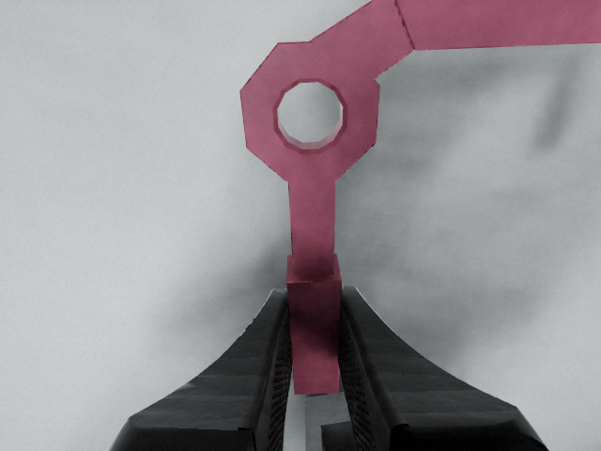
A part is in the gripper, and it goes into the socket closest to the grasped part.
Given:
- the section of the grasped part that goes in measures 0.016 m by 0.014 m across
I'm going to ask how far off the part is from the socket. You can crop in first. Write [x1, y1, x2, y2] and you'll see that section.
[190, 181, 460, 451]
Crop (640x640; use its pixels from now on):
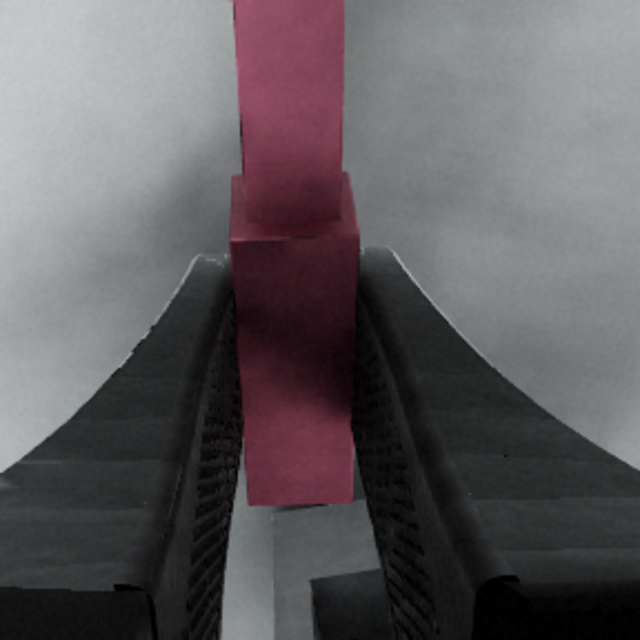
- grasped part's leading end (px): (298, 465)
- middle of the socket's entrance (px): (361, 606)
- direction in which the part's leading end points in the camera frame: [0.04, 0.87, 0.50]
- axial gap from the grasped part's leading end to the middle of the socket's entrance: 27 mm
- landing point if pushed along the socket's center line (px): (325, 609)
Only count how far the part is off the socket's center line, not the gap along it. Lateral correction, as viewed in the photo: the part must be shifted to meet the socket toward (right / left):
Right
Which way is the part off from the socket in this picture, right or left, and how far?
Left, 6 mm
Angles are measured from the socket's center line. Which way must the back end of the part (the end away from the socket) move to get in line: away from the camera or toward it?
Away from the camera
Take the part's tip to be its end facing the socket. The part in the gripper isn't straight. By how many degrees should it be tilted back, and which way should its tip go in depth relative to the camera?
18°, tip toward the camera
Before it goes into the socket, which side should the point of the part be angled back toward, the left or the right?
It should be angled back toward the right.
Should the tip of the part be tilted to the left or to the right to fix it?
The tip should be tilted to the right.
